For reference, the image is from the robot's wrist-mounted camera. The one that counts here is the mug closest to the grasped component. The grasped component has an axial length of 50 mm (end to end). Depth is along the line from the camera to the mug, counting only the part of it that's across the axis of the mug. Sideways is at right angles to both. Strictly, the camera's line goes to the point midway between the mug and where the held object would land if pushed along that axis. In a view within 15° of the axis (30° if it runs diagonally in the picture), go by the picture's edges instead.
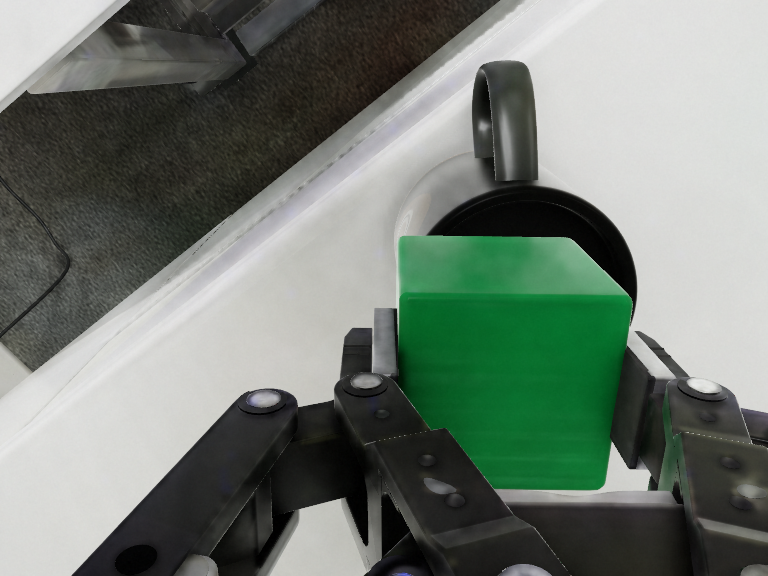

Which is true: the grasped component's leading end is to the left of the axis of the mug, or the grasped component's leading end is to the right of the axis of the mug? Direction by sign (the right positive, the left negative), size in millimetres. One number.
-13.7
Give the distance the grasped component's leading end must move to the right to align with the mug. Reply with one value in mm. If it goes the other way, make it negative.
13.7
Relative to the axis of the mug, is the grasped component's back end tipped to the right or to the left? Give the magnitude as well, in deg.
left, 1°
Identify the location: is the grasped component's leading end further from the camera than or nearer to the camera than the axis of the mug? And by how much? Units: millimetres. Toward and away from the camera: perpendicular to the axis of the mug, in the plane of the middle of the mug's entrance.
nearer, 22.4 mm
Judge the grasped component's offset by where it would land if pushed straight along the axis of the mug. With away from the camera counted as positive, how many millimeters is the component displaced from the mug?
-22.4 mm
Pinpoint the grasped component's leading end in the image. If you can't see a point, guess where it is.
(479, 315)
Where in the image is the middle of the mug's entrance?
(521, 305)
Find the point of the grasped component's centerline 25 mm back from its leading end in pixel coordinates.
(492, 352)
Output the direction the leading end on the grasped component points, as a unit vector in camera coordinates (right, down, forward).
[0.01, -0.34, 0.94]
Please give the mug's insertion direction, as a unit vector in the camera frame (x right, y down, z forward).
[0.00, -0.33, 0.94]
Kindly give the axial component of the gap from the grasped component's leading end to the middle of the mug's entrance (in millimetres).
44.4 mm
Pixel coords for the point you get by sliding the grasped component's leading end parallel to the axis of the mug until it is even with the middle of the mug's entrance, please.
(461, 269)
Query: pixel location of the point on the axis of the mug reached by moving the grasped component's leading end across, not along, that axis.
(551, 357)
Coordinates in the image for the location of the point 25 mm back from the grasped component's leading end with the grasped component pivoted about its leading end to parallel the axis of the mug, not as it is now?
(493, 352)
